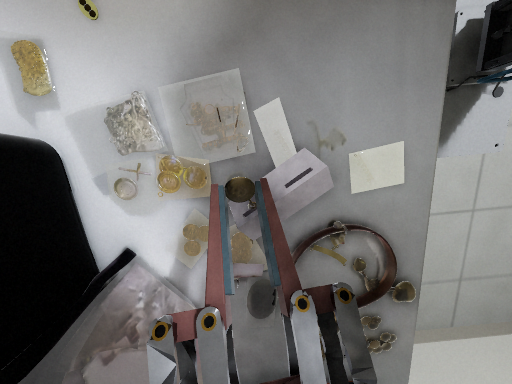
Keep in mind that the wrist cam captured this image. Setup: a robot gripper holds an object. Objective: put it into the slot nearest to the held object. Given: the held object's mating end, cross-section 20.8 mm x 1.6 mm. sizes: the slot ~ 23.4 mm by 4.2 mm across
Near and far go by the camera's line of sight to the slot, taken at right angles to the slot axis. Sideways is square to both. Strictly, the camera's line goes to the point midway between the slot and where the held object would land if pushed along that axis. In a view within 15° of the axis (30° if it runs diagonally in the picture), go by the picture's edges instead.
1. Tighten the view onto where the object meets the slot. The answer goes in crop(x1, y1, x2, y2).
crop(210, 150, 310, 250)
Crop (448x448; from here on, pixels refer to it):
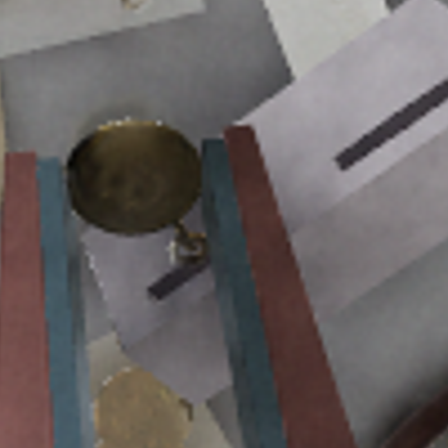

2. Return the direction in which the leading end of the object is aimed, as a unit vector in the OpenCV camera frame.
[0.46, 0.64, 0.61]

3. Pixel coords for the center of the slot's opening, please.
[203, 258]

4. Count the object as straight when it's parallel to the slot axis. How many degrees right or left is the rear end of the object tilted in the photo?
5° right.

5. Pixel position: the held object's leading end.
[199, 261]

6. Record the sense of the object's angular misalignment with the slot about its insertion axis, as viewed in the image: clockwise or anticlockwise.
clockwise

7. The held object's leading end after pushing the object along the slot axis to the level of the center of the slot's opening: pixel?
[200, 262]
